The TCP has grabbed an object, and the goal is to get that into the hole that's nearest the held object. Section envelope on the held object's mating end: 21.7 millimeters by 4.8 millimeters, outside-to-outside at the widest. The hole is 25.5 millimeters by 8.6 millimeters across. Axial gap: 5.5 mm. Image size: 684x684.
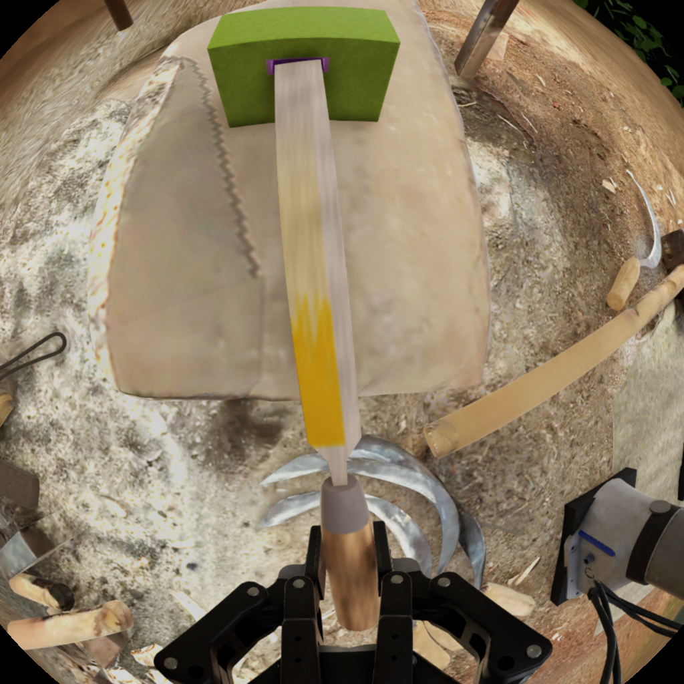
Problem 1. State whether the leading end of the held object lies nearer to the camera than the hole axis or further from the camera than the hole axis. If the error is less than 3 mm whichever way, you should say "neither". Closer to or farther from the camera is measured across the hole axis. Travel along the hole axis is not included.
Nearer
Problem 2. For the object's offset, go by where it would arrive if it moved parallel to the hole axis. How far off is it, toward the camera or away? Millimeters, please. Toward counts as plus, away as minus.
+4.1 mm
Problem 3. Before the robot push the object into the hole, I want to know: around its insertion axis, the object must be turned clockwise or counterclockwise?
Clockwise
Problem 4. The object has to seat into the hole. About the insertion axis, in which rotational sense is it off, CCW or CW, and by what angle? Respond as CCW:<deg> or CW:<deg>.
CCW:5
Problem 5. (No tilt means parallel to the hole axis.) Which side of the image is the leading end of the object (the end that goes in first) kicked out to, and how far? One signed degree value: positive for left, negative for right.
2°
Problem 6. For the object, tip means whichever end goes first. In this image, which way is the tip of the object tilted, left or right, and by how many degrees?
Left, 2 degrees
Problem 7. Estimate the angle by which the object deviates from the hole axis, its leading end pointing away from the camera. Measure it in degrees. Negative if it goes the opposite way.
-13
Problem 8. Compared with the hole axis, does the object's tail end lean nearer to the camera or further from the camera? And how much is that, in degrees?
13 deg further
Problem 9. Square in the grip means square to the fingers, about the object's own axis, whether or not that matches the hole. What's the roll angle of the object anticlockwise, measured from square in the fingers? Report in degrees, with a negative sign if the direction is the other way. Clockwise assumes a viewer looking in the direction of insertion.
-2
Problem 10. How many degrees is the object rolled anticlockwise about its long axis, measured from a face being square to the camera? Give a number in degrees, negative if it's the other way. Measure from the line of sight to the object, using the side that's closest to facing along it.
3
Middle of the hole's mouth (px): (297, 65)
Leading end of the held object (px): (297, 64)
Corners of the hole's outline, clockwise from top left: (270, 60), (325, 58), (324, 71), (271, 73)
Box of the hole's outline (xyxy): [270, 58, 325, 73]
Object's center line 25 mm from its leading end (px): (300, 102)
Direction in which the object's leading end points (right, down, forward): [-0.10, -0.99, -0.14]
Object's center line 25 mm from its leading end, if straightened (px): (298, 93)
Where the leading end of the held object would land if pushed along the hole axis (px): (297, 59)
